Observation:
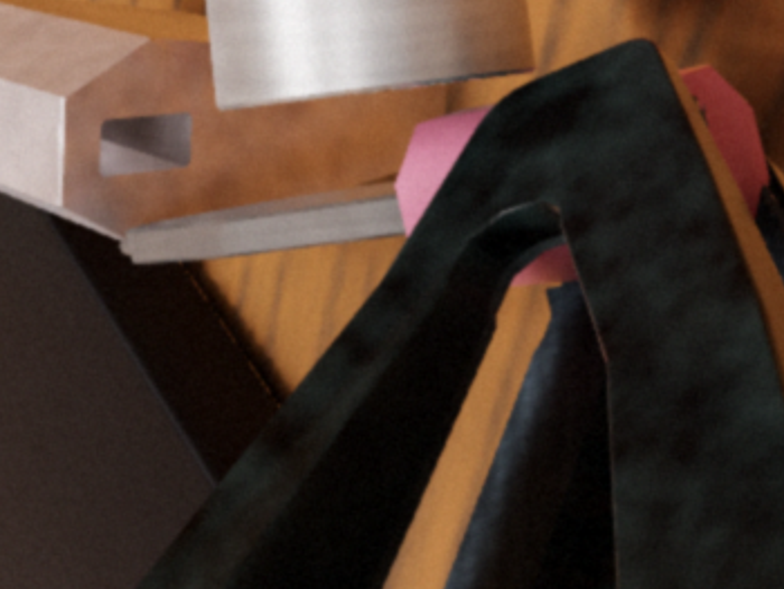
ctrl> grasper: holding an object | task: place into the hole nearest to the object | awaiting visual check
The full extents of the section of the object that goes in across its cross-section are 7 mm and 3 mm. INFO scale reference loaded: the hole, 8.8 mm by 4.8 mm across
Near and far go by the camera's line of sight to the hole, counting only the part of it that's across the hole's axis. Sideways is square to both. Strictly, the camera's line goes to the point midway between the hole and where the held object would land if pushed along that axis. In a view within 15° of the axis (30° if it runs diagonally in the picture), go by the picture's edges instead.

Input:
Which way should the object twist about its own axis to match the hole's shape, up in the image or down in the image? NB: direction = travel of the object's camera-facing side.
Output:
Up
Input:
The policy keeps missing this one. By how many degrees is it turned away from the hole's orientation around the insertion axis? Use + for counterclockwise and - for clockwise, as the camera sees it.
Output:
7.5°
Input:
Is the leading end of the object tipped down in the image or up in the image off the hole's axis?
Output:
Down
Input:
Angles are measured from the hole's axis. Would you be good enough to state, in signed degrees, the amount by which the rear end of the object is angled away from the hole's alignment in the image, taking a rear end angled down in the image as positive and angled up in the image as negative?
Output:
-17.6°
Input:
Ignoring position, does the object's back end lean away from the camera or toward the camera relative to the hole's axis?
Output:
Away
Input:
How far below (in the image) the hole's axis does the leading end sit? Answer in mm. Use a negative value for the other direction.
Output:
8.6
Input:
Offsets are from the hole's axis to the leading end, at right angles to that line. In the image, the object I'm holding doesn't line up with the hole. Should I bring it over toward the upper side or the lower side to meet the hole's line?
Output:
upper
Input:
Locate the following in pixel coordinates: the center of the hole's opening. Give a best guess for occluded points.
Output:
(146, 143)
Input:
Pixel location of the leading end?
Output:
(124, 246)
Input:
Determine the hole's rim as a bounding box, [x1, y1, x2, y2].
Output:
[99, 111, 192, 177]
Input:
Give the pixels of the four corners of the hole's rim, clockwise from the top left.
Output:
(101, 120), (192, 111), (190, 166), (99, 177)
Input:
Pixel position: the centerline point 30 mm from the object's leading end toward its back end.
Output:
(372, 211)
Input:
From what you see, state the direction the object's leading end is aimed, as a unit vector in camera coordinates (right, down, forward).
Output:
[-0.75, 0.22, 0.63]
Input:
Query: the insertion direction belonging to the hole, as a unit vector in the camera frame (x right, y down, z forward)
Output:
[-0.65, -0.05, 0.76]
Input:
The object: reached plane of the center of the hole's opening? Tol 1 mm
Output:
Yes
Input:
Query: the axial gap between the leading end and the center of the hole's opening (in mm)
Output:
0.2 mm
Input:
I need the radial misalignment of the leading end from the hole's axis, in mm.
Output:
8.7 mm
